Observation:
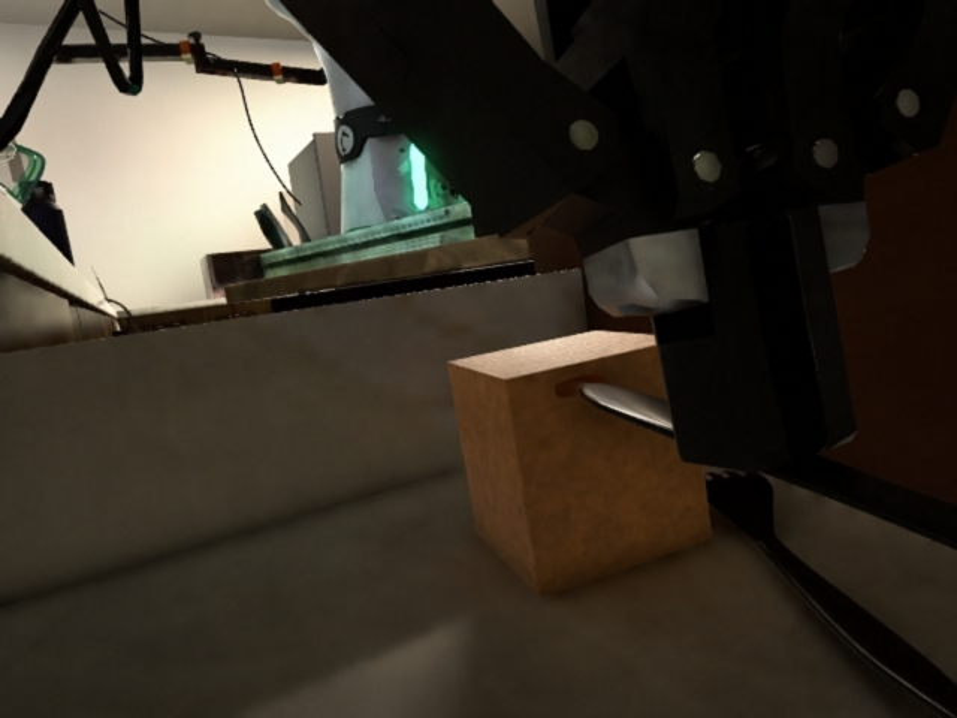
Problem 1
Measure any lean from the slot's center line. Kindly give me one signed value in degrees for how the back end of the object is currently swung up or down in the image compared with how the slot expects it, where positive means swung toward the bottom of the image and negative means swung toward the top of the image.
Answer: +3°

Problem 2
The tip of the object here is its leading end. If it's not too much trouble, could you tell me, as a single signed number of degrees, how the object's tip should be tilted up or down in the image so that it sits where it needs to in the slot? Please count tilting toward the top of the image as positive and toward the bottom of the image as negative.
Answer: -3°

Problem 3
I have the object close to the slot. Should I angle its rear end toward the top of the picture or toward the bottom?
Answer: Top
